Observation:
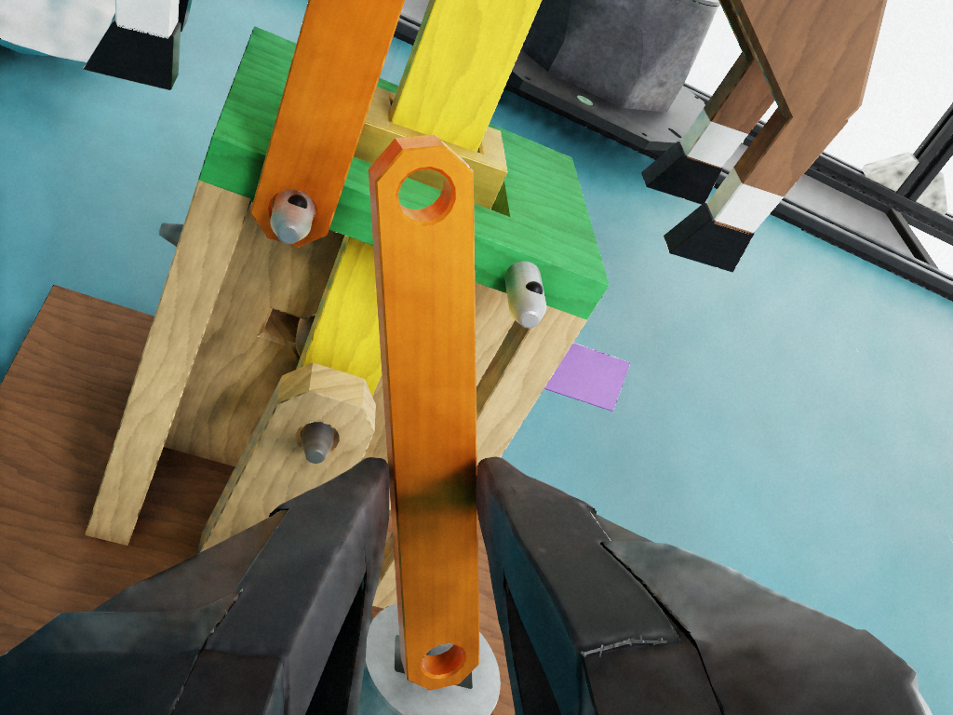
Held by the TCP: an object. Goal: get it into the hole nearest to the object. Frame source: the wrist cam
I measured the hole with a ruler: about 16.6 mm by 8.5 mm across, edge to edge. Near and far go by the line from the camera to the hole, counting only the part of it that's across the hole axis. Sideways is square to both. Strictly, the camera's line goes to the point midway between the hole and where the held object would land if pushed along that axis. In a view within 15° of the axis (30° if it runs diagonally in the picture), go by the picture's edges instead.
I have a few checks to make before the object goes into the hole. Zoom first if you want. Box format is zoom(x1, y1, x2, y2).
zoom(290, 355, 650, 715)
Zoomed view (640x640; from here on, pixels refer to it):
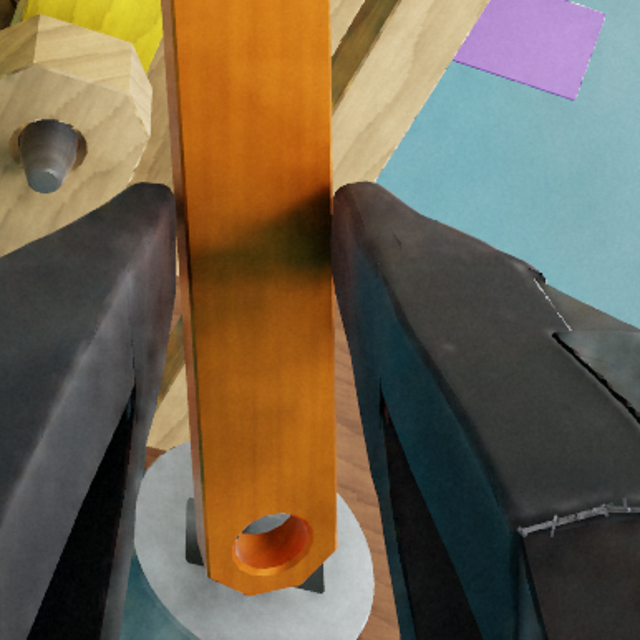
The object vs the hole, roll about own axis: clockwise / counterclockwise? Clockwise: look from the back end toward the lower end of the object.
counterclockwise
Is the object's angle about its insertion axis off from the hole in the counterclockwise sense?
Yes.
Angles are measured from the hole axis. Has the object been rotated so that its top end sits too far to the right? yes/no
no
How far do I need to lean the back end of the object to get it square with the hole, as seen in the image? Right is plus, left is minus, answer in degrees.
26°
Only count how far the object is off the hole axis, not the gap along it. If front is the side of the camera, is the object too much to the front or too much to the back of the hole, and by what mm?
Too much to the front, 5.1 mm.
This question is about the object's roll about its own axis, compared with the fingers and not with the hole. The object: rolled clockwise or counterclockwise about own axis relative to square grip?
counterclockwise
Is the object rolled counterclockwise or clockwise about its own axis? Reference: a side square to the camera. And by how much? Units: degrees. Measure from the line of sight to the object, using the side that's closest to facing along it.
counterclockwise, 12°
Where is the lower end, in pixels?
(268, 571)
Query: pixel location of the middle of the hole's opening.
(255, 545)
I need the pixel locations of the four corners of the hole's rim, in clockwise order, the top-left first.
(186, 496), (321, 529), (324, 594), (185, 562)
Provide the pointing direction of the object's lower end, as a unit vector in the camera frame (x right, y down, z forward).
[0.01, 0.87, 0.49]
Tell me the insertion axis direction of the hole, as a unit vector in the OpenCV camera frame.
[-0.42, 0.74, 0.53]
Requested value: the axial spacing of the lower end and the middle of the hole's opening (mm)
3.6 mm
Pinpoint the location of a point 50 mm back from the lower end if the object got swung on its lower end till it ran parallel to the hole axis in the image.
(484, 266)
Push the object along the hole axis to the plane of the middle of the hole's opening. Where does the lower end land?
(254, 590)
